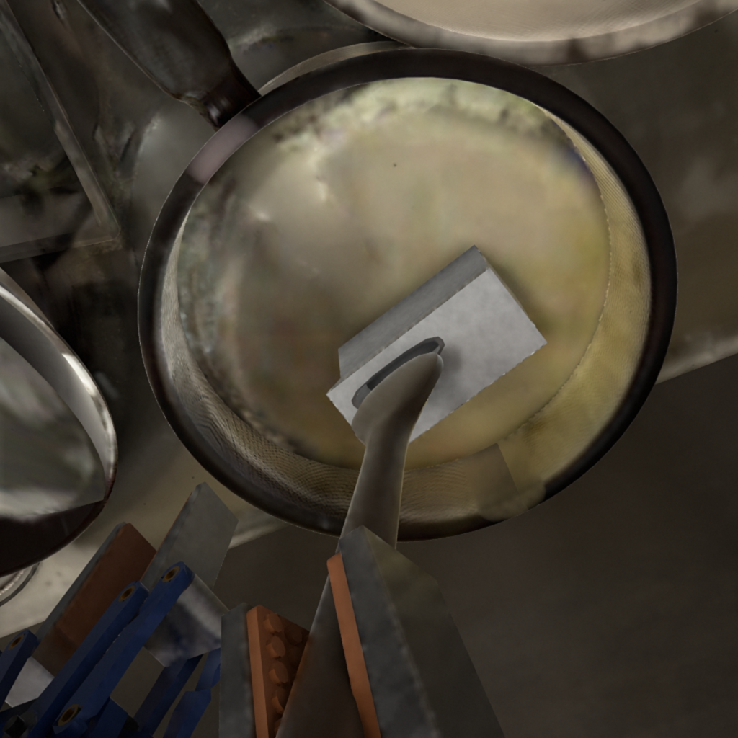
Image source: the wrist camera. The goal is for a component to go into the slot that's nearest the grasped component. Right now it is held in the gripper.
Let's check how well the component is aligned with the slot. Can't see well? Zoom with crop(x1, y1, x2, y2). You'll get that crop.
crop(290, 290, 540, 540)
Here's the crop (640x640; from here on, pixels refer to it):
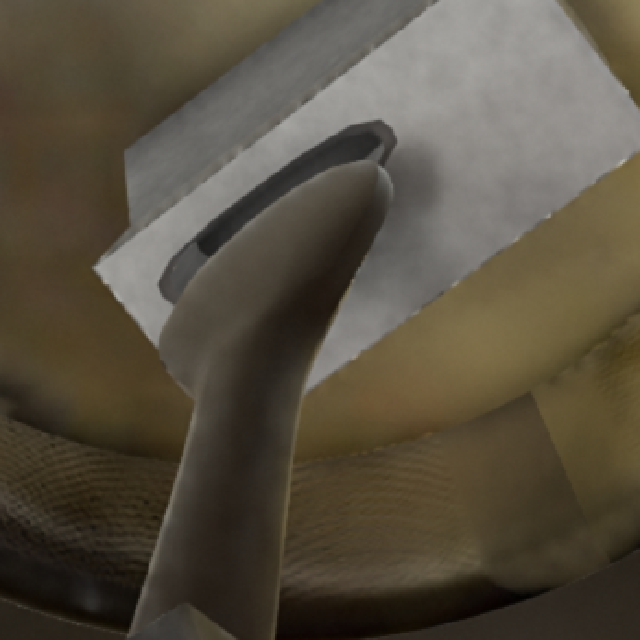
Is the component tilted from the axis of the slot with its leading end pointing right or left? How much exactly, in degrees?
Left, 2°
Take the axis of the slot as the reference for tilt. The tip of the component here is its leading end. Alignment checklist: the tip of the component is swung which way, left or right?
left
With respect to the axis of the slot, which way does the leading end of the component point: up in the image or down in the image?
Up
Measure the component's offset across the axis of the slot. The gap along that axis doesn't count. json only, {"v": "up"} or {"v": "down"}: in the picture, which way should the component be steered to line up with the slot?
{"v": "down"}
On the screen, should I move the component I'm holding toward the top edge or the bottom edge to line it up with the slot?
bottom
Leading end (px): (285, 211)
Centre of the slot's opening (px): (275, 214)
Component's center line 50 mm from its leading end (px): (261, 310)
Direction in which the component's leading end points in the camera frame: [0.10, -0.24, 0.97]
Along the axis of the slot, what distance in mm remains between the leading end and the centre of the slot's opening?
Hard to tell when looking along the axis: roughly 0 to 25 mm. A side view would help.
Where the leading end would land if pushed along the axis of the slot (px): (288, 206)
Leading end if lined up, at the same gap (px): (272, 219)
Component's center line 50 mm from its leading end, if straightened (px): (246, 287)
